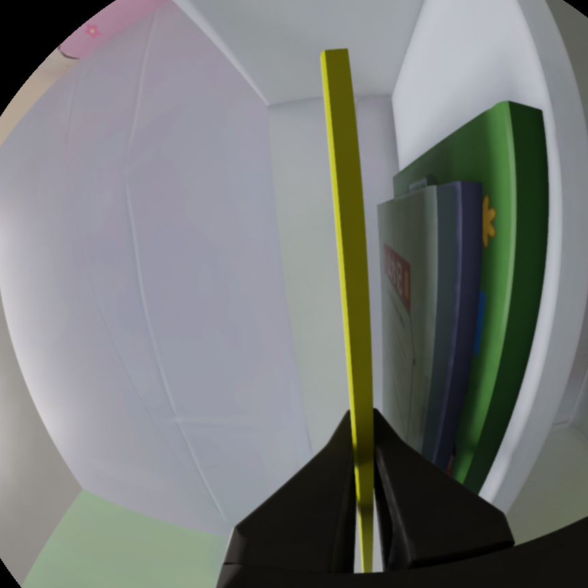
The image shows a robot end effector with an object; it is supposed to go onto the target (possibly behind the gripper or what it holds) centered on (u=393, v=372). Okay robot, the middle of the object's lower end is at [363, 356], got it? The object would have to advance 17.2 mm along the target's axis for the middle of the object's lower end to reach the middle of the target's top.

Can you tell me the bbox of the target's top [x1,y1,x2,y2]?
[376, 183, 426, 554]

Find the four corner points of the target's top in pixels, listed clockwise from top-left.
[376, 204], [426, 183], [397, 554], [382, 416]

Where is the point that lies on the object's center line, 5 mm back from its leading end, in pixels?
[354, 356]

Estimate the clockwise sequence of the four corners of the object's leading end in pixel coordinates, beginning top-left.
[347, 48], [372, 577], [363, 417], [348, 170]

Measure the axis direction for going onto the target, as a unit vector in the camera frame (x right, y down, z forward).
[1.00, -0.06, -0.07]

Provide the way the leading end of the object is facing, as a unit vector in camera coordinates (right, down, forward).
[1.00, -0.06, -0.06]

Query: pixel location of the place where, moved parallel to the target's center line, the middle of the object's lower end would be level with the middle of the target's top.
[393, 354]

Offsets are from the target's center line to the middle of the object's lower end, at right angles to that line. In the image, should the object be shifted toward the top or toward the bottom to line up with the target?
Toward the bottom

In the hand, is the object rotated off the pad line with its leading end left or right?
right

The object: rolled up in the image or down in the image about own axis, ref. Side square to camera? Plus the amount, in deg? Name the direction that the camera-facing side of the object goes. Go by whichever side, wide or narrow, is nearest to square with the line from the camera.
28° down

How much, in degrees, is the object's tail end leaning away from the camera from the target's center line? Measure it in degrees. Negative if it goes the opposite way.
-1

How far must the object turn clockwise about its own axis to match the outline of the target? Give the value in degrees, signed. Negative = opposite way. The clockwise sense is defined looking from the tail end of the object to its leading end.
1

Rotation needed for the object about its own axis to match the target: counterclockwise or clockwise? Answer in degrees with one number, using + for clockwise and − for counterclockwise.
1

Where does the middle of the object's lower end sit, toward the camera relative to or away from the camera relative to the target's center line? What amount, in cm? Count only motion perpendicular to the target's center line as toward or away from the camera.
Hard to tell from this view: probably between 2.70 cm toward and 0.50 cm toward. I'd look again from closer, or from another side.

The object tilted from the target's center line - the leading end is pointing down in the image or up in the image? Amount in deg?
0°
